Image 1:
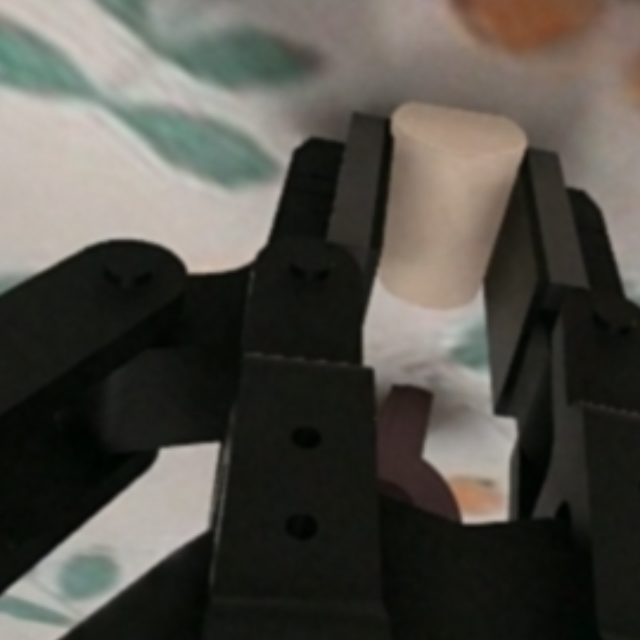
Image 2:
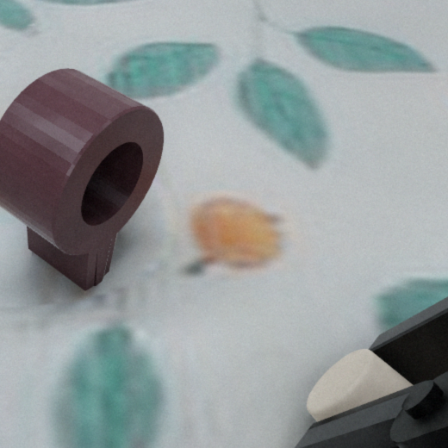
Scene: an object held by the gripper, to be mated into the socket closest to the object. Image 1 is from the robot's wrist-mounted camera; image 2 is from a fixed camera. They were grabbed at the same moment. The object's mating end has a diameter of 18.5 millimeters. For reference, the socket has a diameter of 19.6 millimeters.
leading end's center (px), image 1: (428, 282)
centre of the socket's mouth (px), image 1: (368, 529)
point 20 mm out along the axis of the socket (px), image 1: (383, 474)
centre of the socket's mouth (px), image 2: (113, 184)
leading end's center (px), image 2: (337, 378)
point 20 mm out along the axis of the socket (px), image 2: (191, 233)
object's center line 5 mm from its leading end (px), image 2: (357, 399)
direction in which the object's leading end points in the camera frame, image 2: [-0.70, -0.70, 0.14]
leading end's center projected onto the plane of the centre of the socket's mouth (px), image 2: (111, 228)
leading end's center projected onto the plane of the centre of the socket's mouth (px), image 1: (381, 458)

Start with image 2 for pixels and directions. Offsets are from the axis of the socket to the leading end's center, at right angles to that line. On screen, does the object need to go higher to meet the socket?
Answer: Yes

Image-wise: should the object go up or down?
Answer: Up

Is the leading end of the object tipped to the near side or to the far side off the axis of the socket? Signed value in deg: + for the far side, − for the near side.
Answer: -19

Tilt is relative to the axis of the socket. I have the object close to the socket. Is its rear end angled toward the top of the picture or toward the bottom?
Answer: Bottom

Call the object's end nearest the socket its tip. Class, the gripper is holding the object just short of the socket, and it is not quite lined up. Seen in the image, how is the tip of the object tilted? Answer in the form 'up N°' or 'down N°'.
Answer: up 12°

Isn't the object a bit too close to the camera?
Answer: No

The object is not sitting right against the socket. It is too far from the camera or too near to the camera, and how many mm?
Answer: Too far from the camera, by 10.9 mm.
